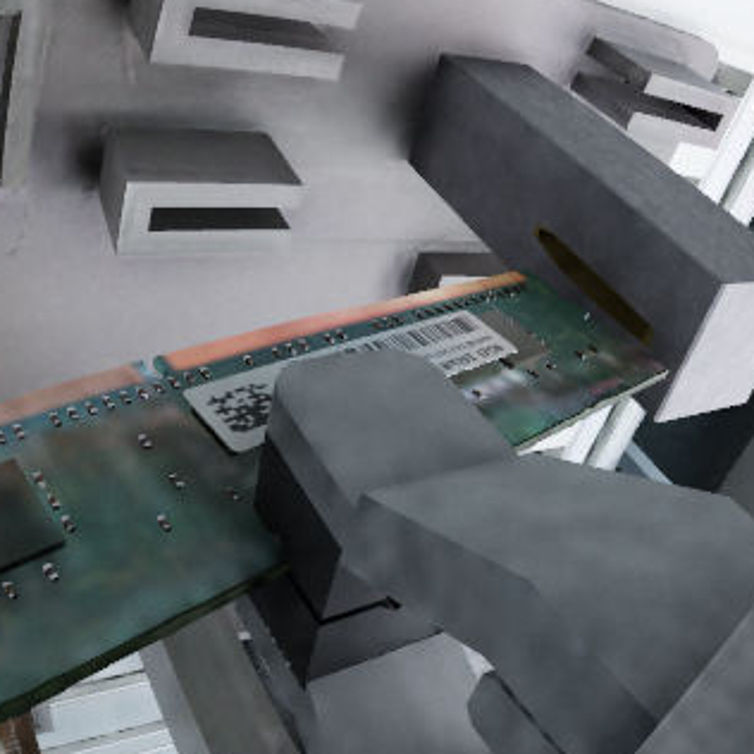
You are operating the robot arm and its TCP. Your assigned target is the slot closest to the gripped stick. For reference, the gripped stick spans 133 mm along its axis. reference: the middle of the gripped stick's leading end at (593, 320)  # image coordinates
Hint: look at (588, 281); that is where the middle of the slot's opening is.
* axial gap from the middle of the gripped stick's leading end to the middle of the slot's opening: 6 mm
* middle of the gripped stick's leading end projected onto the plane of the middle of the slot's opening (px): (617, 318)
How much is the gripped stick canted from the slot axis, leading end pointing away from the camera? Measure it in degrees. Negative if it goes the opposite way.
15.8
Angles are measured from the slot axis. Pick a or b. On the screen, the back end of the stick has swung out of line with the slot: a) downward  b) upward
a
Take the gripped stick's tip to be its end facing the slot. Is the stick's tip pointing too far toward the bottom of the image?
No
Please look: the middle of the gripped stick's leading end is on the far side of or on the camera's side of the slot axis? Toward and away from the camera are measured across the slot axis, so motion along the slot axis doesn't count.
camera's side
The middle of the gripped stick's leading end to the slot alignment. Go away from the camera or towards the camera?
away
